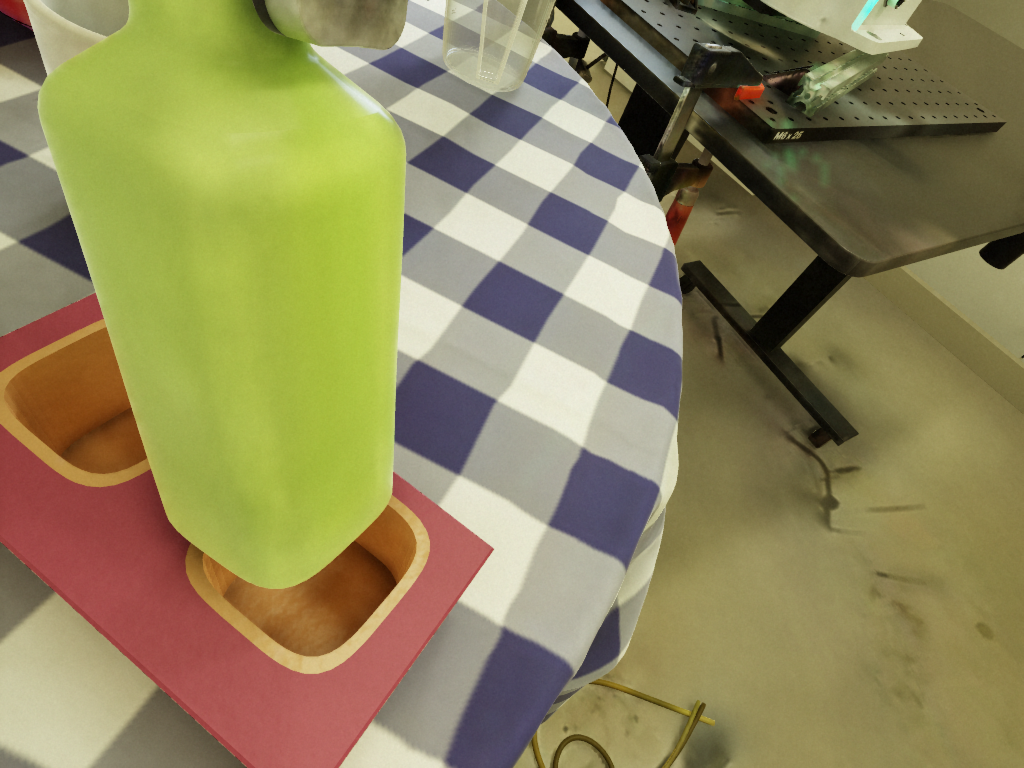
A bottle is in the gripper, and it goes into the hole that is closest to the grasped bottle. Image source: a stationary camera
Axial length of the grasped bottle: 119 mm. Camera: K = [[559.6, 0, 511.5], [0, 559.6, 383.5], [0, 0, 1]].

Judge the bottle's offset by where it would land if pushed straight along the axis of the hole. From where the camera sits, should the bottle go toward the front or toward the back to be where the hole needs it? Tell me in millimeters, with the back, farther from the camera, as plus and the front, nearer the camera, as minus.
-7.6 mm

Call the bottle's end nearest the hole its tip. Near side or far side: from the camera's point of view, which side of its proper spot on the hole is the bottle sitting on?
Far side

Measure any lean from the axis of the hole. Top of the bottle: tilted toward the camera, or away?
Away

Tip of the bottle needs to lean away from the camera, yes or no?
Yes

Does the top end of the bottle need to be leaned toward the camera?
Yes

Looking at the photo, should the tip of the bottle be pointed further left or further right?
It should be pointed further left.

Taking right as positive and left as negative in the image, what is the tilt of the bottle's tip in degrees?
3°

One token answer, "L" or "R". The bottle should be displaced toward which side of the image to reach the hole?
R

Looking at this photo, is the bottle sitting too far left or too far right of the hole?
It's sitting too far left.

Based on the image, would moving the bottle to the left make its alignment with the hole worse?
Yes
